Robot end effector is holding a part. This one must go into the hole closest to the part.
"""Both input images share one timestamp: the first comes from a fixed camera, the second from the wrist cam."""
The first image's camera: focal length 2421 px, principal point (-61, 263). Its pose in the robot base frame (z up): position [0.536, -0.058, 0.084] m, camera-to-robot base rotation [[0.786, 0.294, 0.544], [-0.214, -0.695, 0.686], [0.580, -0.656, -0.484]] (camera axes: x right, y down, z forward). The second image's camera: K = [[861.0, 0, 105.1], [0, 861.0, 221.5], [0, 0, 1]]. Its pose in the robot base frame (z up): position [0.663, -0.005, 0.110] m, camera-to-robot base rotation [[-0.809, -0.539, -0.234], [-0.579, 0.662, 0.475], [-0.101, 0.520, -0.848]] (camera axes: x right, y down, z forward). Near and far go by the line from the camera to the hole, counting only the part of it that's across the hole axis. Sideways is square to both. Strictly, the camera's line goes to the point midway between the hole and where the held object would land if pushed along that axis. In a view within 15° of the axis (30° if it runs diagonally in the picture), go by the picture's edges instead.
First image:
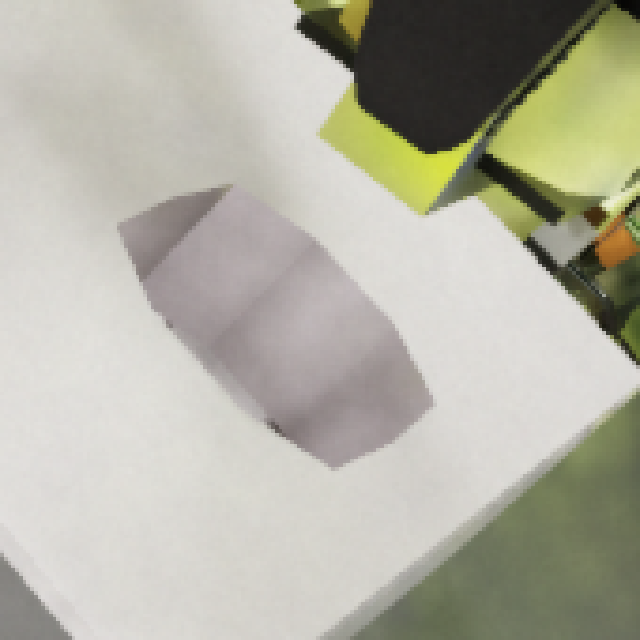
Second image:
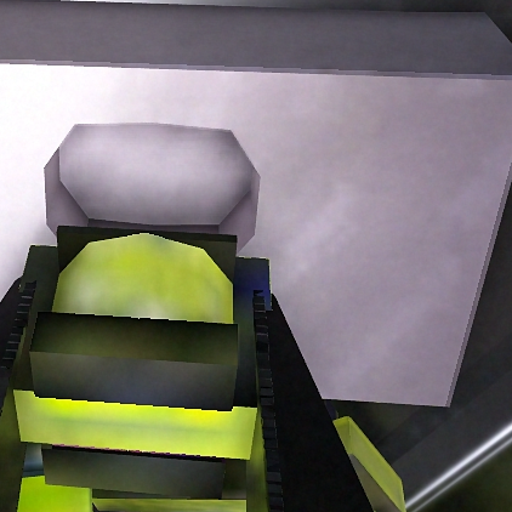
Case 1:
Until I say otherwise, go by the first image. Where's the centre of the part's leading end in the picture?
(441, 148)
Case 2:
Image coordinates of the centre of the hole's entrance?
(281, 317)
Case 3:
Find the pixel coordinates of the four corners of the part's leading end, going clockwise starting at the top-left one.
(315, 134), (458, 90), (552, 161), (421, 217)
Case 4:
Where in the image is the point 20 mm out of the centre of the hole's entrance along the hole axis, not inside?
(503, 97)
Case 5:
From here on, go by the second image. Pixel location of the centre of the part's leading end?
(147, 277)
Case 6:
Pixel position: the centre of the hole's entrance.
(150, 201)
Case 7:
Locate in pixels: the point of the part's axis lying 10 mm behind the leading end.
(140, 351)
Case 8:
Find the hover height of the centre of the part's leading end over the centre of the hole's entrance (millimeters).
15
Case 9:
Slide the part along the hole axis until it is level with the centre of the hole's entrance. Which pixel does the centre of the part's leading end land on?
(155, 204)
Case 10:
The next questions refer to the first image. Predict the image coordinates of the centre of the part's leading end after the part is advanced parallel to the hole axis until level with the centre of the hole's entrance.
(274, 315)
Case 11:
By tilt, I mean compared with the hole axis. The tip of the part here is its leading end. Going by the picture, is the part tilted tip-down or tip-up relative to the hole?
tip-down
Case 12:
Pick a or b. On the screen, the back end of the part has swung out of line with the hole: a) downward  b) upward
b
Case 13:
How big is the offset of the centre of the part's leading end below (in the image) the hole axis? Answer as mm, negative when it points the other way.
0
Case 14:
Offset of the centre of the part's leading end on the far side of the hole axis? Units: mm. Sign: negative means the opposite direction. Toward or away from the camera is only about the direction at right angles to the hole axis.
-1
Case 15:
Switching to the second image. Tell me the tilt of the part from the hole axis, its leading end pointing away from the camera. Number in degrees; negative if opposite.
-9
